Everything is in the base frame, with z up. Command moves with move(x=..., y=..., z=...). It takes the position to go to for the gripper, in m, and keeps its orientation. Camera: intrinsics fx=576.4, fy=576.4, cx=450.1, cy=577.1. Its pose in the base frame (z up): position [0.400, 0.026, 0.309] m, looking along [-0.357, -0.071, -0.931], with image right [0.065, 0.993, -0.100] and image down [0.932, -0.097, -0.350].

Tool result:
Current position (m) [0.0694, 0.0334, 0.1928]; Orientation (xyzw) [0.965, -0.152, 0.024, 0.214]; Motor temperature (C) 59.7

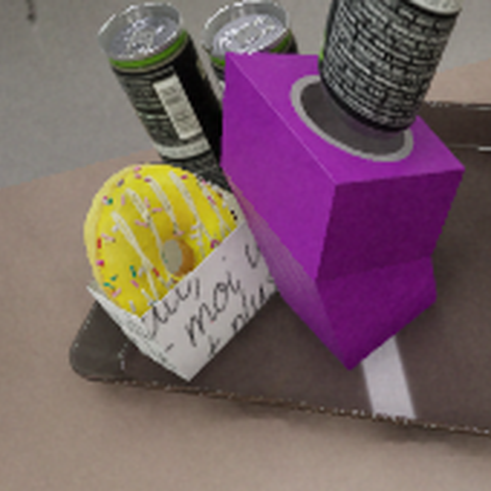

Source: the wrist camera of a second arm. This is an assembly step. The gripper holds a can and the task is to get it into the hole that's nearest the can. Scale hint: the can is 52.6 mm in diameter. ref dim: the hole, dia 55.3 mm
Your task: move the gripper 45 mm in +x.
move(x=0.1144, y=0.0334, z=0.1928)
